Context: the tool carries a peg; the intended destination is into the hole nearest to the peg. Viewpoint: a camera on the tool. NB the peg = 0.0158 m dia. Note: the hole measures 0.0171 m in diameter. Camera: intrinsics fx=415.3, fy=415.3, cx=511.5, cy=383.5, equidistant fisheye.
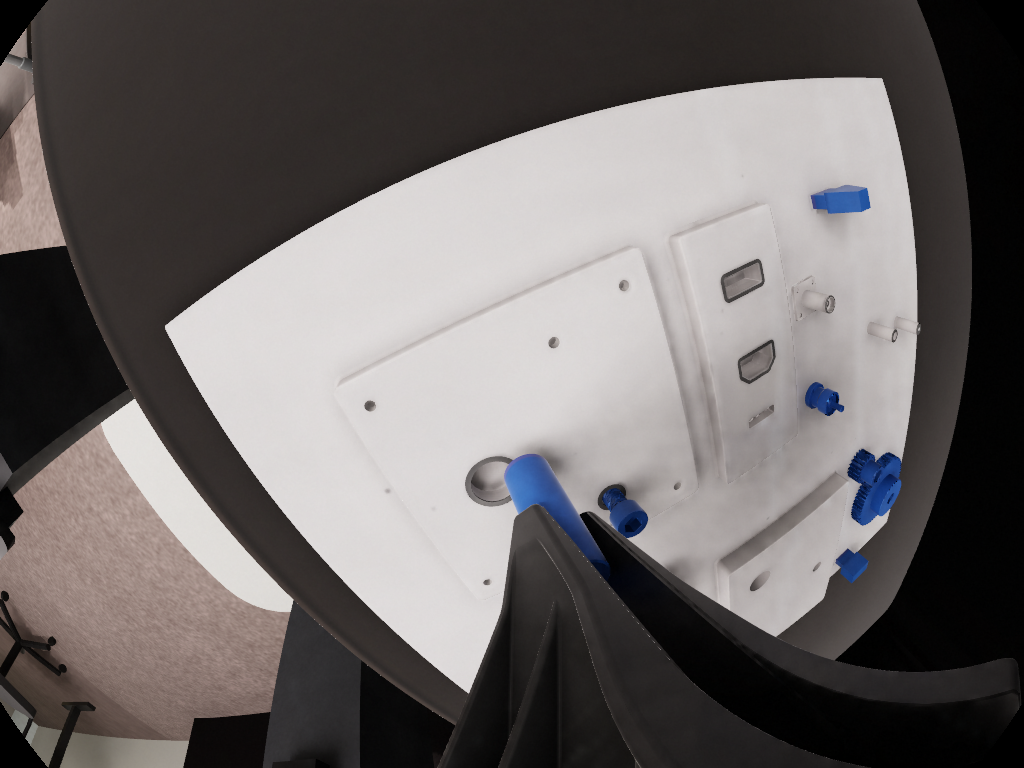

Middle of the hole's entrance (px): (494, 482)
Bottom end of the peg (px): (526, 472)
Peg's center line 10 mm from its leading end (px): (535, 490)
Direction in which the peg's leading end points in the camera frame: [-0.25, -0.39, 0.88]
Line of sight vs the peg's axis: 39 deg
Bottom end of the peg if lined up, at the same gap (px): (498, 493)
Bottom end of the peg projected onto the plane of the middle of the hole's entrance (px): (521, 462)
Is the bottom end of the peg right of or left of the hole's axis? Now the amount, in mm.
11 mm right
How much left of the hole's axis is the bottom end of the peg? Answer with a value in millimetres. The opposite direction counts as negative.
-11
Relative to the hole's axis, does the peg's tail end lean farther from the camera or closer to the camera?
Farther
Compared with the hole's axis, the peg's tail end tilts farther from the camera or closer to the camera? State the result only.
Farther
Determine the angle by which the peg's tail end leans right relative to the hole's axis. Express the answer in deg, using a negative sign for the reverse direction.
1
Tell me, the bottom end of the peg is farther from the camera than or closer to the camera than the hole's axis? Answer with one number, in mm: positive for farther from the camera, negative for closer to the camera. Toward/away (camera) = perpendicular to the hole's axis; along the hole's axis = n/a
-4
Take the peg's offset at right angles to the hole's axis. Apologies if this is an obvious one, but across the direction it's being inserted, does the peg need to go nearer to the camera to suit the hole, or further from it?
further
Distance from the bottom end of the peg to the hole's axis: 12 mm
